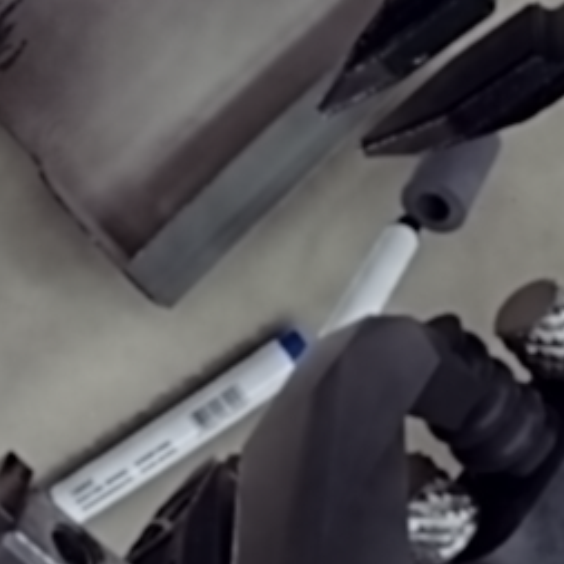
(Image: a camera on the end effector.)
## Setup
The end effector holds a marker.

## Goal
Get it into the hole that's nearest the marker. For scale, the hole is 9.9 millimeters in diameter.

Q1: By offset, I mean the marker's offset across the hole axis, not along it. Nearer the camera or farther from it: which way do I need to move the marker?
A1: Nearer the camera.

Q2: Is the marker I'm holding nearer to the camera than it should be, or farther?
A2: It's farther than it should be.

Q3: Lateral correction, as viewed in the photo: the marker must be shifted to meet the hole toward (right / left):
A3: Right

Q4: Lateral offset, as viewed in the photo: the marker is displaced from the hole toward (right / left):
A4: Left
